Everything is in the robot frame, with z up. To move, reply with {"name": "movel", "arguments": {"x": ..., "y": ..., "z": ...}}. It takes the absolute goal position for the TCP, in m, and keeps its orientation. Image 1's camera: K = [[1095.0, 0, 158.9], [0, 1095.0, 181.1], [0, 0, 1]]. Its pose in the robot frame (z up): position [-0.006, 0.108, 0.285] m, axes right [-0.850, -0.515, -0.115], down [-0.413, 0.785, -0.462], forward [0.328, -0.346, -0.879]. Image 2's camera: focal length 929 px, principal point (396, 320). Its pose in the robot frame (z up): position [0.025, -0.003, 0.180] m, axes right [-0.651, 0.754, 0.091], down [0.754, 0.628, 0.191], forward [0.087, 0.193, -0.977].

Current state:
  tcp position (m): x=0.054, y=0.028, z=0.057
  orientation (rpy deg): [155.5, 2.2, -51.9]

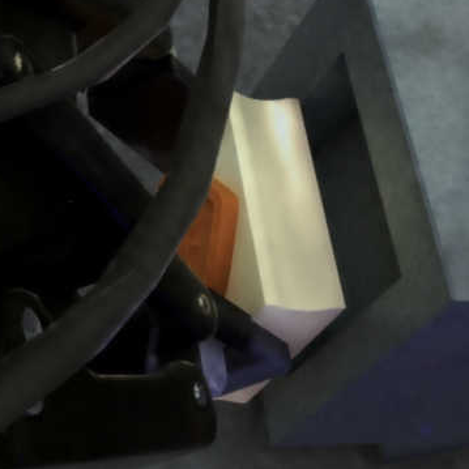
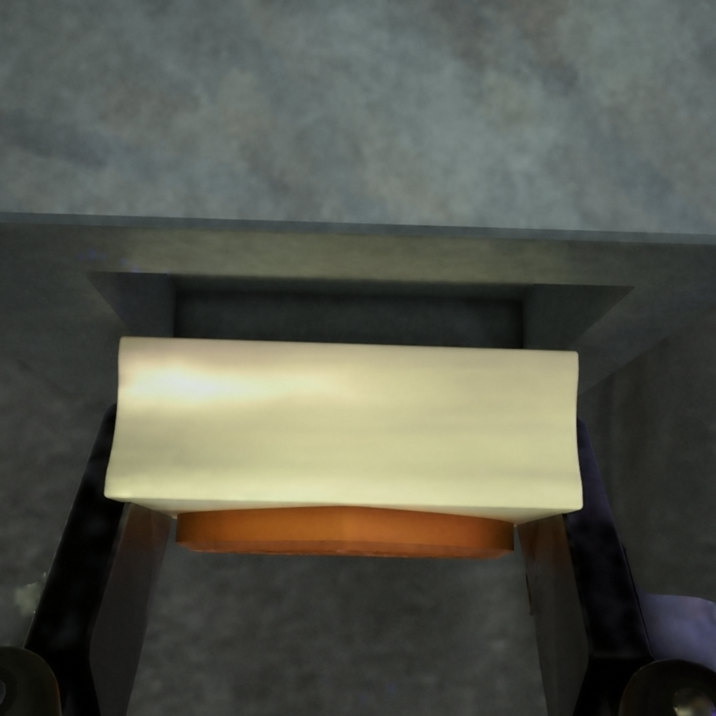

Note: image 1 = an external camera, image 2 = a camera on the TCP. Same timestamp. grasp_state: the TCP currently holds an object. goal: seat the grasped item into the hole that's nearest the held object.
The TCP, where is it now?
x=0.054, y=0.028, z=0.057
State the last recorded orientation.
[155.5, 2.2, -51.9]
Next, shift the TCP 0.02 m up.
{"name": "movel", "arguments": {"x": 0.054, "y": 0.028, "z": 0.077}}
